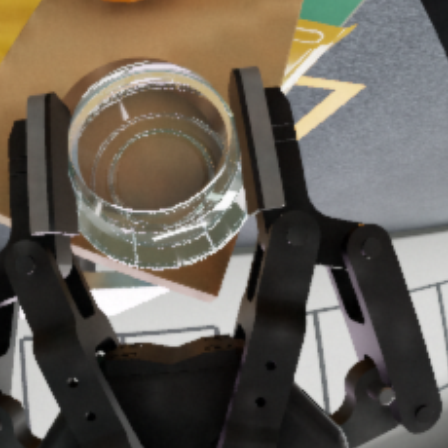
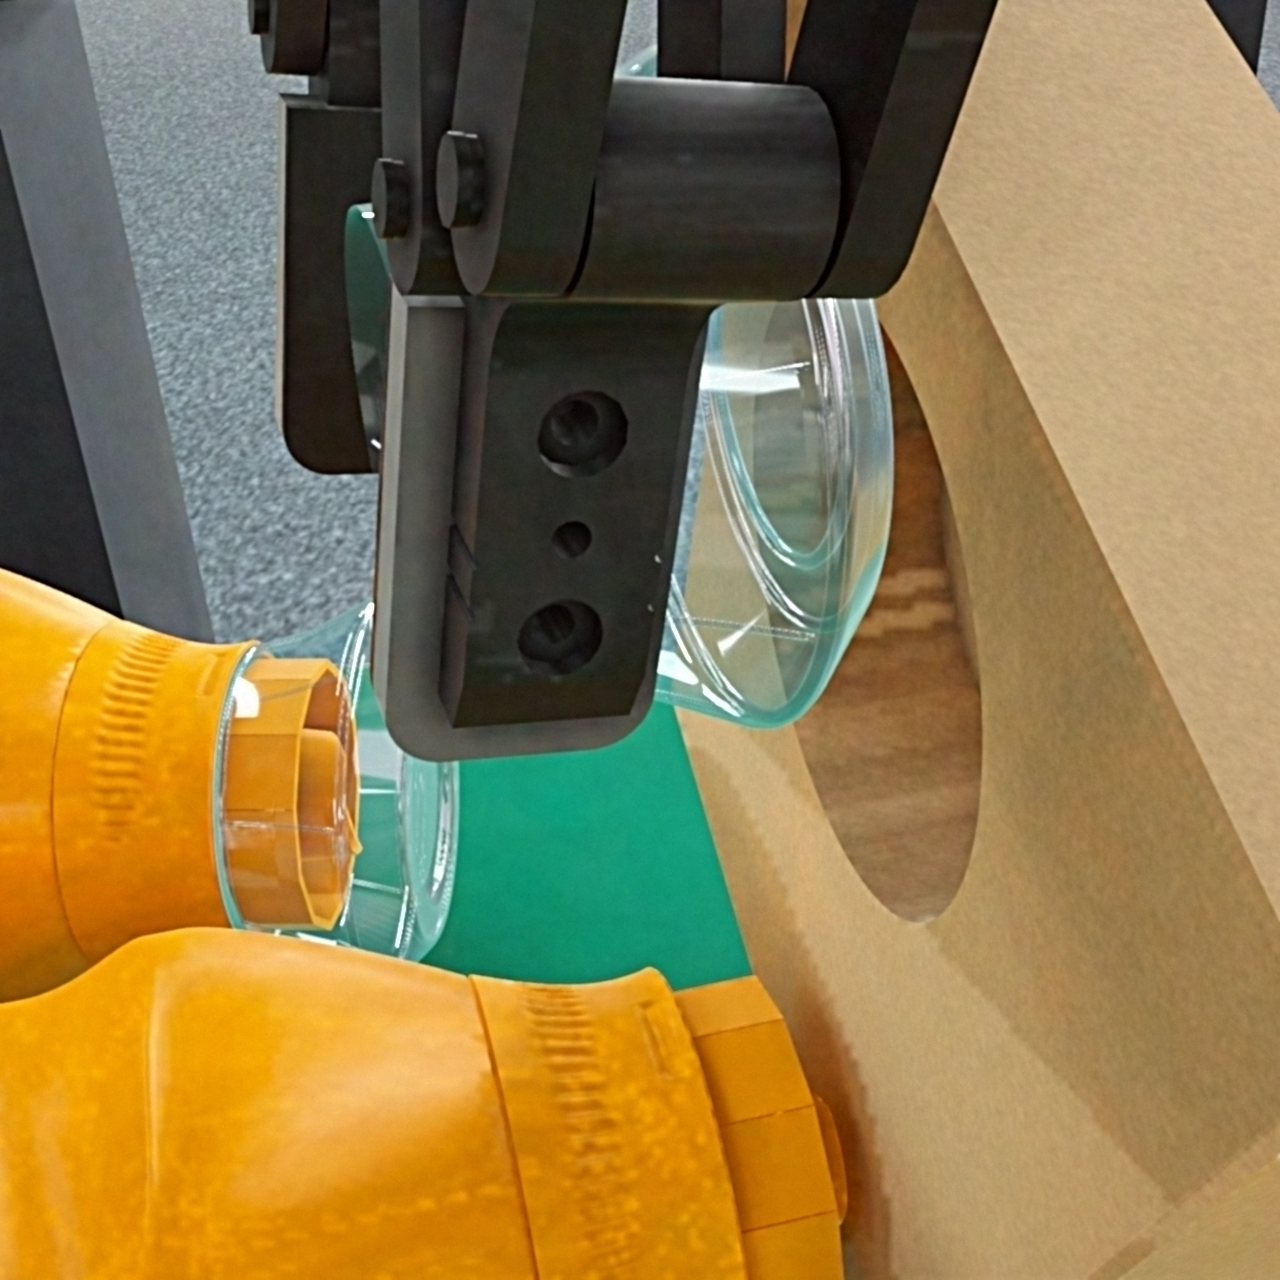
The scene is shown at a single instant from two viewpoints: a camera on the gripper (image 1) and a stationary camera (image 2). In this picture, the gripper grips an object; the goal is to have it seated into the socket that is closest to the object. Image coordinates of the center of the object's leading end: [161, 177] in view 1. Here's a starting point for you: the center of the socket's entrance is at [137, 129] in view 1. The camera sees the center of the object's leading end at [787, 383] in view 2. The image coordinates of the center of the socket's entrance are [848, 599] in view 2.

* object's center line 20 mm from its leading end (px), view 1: [155, 156]
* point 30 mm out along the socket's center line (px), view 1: [130, 86]
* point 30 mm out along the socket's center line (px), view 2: [553, 651]
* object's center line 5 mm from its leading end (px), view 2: [738, 391]
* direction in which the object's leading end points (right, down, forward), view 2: [0.95, -0.19, 0.24]
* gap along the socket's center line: 4 mm
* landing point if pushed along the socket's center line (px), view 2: [827, 377]
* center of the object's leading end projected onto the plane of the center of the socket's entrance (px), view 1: [161, 181]

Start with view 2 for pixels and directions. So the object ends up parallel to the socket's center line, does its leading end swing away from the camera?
no

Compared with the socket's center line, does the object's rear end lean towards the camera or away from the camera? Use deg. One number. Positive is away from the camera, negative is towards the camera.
-4

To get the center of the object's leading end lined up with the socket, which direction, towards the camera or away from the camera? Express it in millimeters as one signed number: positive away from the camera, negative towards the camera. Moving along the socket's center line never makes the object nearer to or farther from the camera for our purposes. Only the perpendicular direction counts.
4

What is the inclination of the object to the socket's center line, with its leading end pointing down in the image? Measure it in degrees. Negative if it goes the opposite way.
-1

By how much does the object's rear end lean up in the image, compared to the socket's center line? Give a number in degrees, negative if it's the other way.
-1

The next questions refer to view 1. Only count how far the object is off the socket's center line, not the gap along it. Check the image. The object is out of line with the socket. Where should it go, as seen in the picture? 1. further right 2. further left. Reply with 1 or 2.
2

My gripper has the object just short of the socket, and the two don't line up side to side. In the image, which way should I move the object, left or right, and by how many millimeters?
Left, 6 mm
